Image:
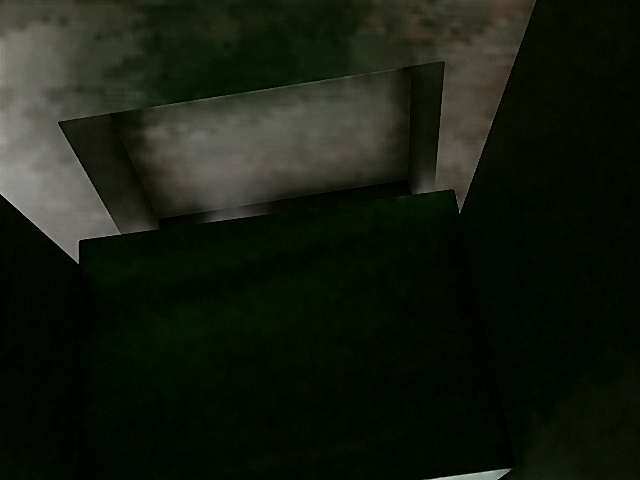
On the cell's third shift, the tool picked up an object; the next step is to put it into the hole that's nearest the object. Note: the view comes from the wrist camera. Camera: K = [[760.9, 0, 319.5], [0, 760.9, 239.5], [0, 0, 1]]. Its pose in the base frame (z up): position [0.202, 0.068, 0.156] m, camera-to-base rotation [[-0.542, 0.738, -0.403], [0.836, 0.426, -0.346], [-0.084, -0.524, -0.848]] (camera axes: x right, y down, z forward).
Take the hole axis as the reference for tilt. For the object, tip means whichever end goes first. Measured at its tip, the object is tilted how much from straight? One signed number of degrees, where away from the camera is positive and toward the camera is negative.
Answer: -8°

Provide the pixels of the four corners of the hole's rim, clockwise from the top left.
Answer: [57, 121], [445, 60], [428, 262], [161, 304]

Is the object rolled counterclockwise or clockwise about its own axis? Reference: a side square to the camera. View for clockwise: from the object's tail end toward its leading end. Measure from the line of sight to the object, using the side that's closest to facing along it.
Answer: Counterclockwise

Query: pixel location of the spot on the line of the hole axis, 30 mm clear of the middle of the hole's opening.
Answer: [306, 432]

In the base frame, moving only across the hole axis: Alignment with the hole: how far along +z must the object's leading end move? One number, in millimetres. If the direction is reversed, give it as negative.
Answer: -0.3

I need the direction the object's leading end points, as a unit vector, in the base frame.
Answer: [-0.76, -0.63, 0.14]

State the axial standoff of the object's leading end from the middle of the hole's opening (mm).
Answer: 11.5 mm

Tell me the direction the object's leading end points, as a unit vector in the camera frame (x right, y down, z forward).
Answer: [-0.12, -0.91, 0.40]

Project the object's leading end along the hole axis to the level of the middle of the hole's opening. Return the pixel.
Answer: [275, 204]

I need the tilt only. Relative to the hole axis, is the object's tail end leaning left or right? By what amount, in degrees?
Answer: Left, 1 degree

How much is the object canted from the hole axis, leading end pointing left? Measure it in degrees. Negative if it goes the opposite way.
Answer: -1

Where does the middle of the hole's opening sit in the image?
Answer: [277, 205]

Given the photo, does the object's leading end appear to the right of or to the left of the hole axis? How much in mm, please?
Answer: Left, 0.2 mm

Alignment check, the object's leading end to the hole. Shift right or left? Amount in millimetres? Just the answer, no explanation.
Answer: Right, 0.2 mm

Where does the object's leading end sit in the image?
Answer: [285, 282]

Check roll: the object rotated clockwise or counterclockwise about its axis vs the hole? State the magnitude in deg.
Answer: 0 degrees

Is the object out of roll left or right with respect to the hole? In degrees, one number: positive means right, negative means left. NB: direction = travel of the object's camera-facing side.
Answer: 0

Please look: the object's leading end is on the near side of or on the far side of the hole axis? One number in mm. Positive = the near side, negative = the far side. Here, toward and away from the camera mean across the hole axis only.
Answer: 0.2
